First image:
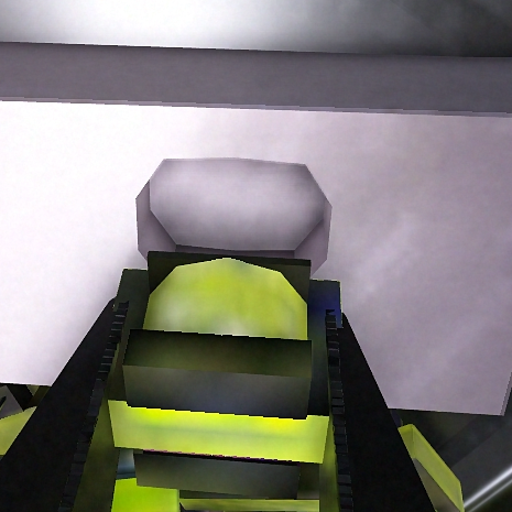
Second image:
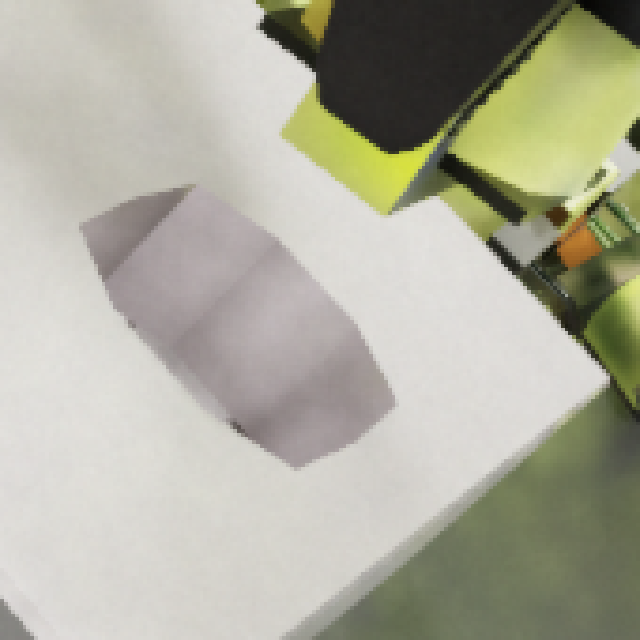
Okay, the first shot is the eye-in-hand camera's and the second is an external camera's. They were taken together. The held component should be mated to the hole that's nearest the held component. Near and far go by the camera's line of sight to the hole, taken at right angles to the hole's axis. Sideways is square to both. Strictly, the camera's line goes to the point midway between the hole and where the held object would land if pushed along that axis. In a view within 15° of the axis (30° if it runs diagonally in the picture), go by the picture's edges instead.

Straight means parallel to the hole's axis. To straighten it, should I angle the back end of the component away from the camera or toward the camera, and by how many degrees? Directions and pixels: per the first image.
Toward the camera, 9.5 degrees
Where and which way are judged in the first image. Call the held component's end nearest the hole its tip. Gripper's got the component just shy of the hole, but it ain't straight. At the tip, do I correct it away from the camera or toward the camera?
Away
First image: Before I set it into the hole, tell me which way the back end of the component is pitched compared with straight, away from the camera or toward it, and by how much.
Away from the camera by 9.5°
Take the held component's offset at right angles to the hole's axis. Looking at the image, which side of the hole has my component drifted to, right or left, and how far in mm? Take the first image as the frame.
Right, 0.7 mm
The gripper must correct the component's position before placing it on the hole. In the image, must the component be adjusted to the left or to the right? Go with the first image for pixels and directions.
To the left
